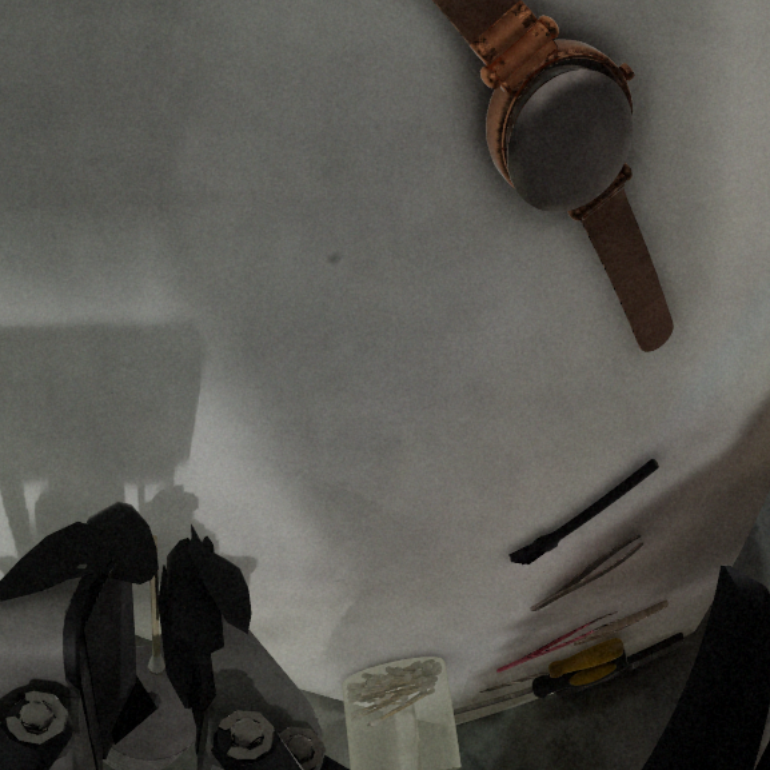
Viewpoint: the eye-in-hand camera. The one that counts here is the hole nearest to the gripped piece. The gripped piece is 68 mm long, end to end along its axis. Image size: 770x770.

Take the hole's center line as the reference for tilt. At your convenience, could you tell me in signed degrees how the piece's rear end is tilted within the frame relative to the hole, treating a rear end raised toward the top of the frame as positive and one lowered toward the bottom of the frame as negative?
+9.7°
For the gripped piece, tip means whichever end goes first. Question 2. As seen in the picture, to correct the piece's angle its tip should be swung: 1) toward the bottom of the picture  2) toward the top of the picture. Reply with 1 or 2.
2
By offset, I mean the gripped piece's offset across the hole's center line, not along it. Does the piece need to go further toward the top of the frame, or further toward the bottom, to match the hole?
Further toward the bottom
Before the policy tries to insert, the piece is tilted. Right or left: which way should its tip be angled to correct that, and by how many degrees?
Left, 5.9 degrees
